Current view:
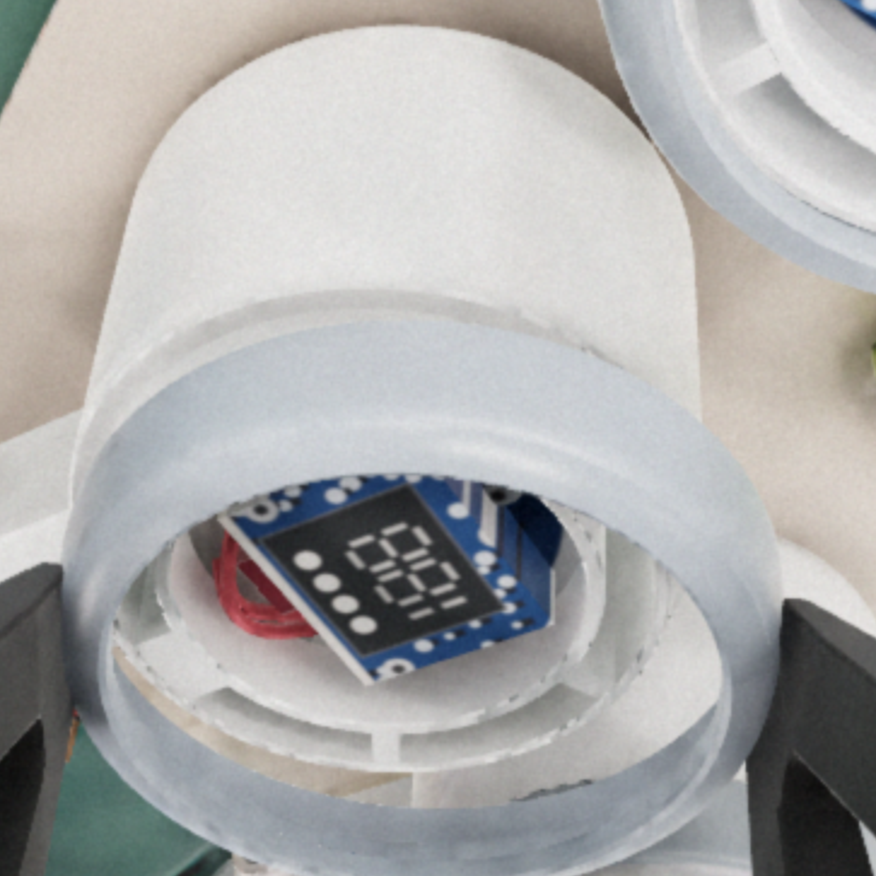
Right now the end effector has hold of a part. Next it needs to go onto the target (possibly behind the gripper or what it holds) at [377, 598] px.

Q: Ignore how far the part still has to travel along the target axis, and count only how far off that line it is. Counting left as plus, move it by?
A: 3.6 mm

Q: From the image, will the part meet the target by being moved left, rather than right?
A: Yes

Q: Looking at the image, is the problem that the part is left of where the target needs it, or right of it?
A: It's right of it.

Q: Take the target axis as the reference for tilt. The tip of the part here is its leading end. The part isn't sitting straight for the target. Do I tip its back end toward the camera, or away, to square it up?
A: Away

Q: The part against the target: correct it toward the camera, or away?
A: away
